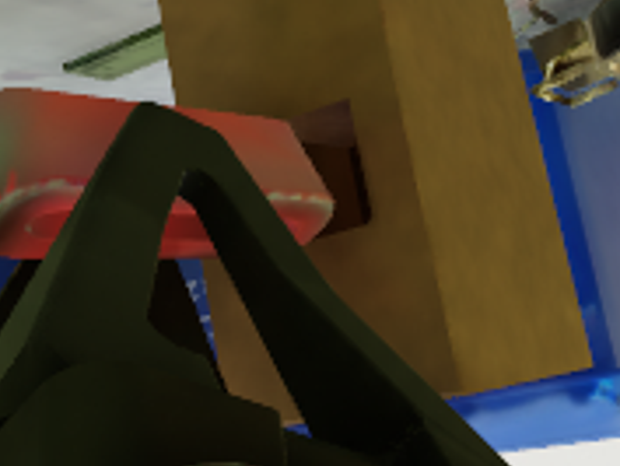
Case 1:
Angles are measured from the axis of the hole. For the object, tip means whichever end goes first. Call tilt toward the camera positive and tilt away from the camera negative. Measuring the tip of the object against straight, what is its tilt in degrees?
+9°
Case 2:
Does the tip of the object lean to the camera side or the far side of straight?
It leans to the camera side, by 9°.
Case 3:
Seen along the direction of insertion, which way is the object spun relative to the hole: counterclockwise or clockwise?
It's spun counterclockwise.
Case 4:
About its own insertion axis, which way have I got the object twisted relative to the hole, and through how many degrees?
Counterclockwise, through 24 degrees.
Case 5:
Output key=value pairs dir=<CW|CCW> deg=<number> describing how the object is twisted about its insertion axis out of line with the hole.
dir=CCW deg=24
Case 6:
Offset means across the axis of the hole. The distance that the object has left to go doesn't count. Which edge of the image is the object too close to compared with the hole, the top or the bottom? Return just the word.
bottom
